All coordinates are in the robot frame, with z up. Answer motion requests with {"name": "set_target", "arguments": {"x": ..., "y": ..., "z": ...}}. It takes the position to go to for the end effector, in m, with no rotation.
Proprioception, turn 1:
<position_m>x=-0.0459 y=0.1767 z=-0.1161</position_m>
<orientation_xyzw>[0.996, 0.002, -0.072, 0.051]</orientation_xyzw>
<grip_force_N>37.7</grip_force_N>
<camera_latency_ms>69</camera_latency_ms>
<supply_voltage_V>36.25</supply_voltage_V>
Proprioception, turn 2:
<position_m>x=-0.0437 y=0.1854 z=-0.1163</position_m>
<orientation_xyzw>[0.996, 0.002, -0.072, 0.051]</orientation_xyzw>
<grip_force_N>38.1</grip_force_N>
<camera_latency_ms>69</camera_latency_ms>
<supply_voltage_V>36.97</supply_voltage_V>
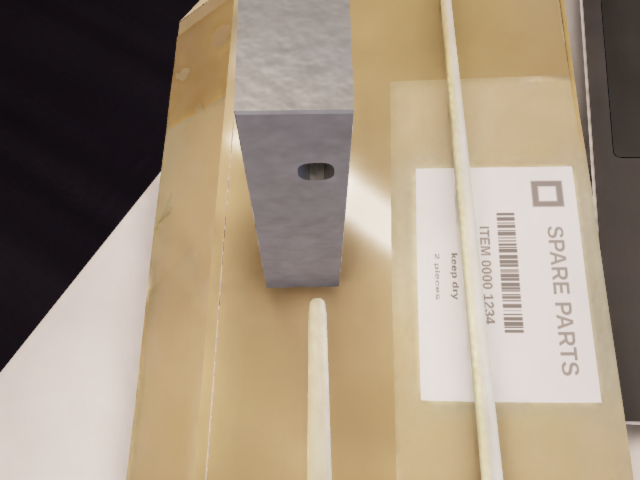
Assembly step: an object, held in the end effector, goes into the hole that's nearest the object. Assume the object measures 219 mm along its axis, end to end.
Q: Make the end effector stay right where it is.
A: {"name": "set_target", "arguments": {"x": -0.0437, "y": 0.1854, "z": -0.1163}}
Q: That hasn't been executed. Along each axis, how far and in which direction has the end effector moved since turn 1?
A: x=0.0022 y=0.0087 z=-0.0002
